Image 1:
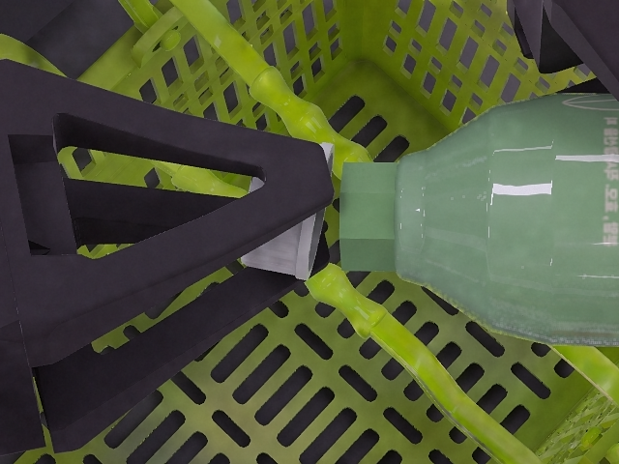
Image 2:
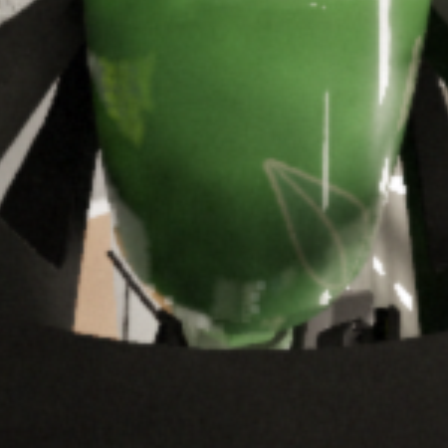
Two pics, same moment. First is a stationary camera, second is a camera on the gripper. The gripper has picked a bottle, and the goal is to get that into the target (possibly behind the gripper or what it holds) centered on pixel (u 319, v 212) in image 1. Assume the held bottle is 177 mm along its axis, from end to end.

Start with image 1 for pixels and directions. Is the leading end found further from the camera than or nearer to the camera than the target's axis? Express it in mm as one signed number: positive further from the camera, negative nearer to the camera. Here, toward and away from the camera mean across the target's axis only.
-0.2
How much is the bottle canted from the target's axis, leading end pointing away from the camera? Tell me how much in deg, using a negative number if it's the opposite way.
2.6
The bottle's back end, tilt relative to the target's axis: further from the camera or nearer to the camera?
nearer
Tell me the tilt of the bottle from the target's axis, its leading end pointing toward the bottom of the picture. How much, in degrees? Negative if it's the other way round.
10.4
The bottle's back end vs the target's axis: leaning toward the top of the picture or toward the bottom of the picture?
up
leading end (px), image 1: [344, 216]
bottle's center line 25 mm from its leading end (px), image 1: [452, 218]
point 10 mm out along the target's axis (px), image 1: [362, 220]
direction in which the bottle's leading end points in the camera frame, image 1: [-0.99, -0.01, 0.10]
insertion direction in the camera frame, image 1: [-0.98, -0.19, 0.05]
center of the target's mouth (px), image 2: [240, 320]
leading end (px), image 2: [239, 309]
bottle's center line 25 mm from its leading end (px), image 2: [242, 266]
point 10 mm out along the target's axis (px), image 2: [238, 301]
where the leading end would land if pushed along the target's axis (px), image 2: [241, 320]
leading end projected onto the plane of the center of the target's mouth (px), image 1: [319, 212]
